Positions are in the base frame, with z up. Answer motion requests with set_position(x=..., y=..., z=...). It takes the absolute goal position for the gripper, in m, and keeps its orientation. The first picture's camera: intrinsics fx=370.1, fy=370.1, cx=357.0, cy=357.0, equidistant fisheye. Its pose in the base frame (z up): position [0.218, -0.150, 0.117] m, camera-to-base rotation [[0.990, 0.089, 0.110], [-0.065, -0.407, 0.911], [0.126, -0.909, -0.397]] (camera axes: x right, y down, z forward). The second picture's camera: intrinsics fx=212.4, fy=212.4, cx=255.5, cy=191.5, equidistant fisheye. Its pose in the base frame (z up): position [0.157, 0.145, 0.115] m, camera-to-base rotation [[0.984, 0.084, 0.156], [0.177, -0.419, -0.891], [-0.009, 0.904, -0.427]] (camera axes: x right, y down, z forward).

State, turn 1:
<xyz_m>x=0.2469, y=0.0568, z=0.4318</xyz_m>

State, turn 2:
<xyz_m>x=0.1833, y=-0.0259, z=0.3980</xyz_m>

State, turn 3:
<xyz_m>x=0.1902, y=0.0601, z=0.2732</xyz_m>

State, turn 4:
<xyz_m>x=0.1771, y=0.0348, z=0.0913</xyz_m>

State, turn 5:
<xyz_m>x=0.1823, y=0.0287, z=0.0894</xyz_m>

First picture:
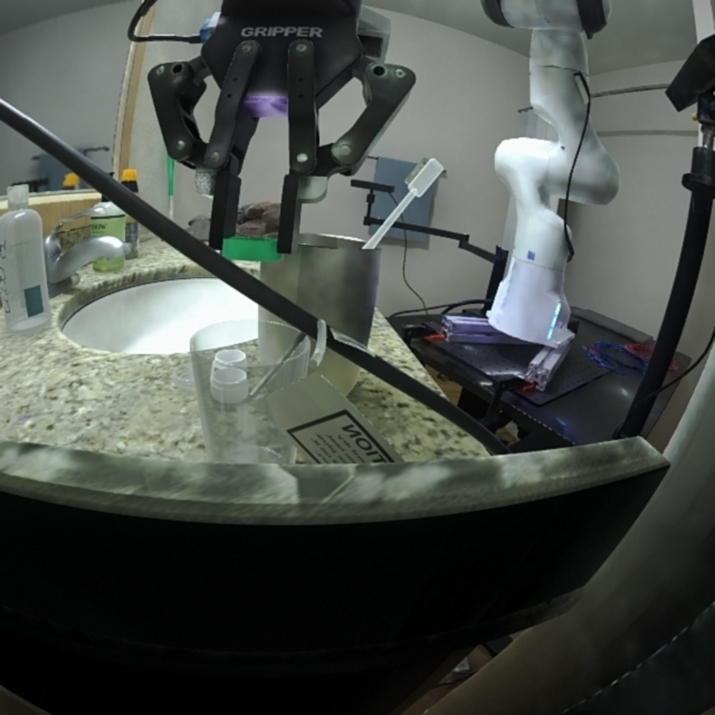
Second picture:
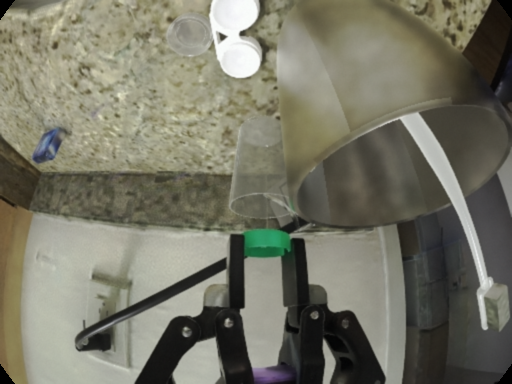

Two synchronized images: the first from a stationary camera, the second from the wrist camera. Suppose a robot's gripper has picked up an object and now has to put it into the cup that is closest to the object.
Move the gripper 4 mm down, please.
set_position(x=0.1823, y=0.0287, z=0.0854)
